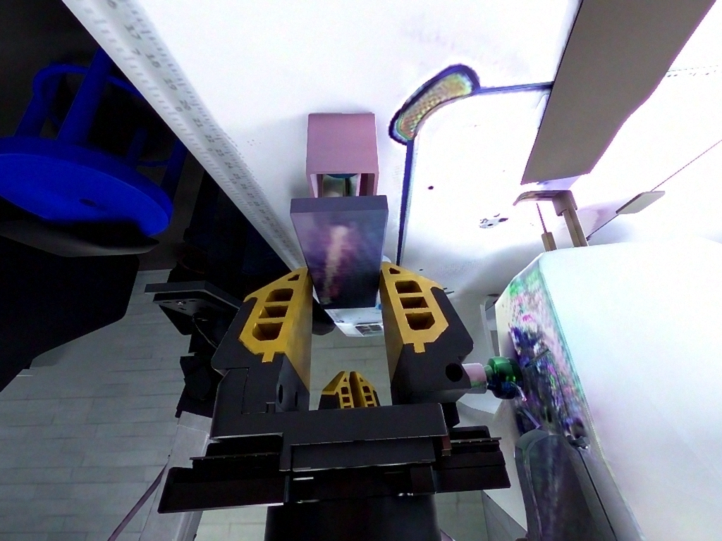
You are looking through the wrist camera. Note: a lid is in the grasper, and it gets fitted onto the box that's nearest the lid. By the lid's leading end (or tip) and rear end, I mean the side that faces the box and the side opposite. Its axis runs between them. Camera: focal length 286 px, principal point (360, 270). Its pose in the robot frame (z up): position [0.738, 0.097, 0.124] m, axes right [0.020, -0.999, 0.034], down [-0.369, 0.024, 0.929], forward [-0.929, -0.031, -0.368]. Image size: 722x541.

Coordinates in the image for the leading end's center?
(345, 261)
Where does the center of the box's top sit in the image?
(345, 225)
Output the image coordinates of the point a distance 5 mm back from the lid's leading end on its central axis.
(345, 270)
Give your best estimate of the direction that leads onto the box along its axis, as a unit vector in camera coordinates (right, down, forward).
[-0.03, -0.93, 0.37]
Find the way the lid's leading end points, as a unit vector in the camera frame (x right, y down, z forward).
[-0.05, -0.88, 0.48]
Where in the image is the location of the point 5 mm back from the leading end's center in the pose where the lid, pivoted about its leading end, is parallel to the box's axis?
(345, 270)
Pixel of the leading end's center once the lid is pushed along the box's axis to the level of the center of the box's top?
(344, 215)
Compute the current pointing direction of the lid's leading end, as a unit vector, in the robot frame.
[-0.12, 0.02, -0.99]
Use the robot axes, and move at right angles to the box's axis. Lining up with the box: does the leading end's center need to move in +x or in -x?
-x
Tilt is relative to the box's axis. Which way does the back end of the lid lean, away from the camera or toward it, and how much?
Toward the camera, 7 degrees.
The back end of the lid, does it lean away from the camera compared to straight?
No
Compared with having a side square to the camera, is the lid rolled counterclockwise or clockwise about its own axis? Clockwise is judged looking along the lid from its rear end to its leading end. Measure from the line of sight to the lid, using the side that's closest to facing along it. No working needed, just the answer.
counterclockwise
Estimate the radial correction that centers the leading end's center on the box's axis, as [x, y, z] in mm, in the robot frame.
[-10.3, -0.1, 0.0]
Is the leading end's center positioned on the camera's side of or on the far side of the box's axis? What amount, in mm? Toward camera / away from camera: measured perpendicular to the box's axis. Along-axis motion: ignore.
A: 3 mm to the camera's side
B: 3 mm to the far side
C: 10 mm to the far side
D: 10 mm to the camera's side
D
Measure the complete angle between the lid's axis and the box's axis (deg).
7
